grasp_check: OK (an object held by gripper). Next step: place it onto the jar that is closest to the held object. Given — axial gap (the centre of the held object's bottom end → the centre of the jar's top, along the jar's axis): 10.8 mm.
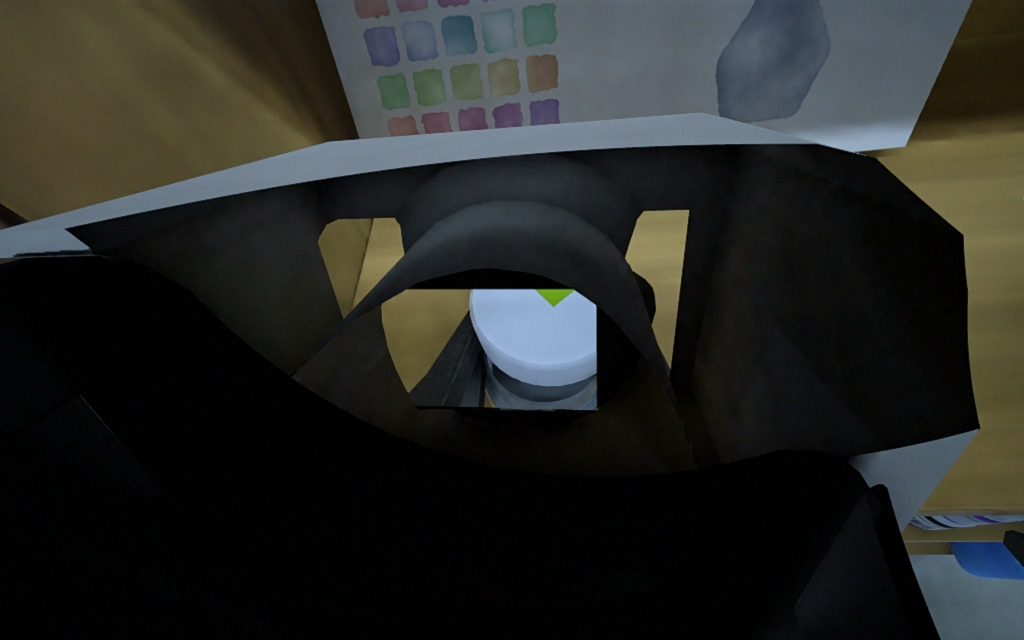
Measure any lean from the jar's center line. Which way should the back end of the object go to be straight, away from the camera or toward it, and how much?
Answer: Away from the camera, 2 degrees.

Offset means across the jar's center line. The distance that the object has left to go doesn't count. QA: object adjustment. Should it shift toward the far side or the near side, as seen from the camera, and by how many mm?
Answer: Near side, 5 mm

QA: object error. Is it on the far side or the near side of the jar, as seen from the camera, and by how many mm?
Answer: Far side, 5 mm

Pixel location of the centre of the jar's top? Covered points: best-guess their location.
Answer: (544, 345)

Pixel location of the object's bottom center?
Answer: (550, 316)

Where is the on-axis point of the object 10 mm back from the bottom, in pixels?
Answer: (549, 299)

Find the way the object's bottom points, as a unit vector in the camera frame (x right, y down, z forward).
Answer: [0.12, 0.48, 0.87]

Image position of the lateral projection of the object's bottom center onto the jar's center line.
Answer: (542, 330)

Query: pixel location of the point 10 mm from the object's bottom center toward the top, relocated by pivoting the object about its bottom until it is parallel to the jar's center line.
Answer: (549, 298)

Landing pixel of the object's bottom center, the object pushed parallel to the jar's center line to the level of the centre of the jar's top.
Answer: (551, 332)
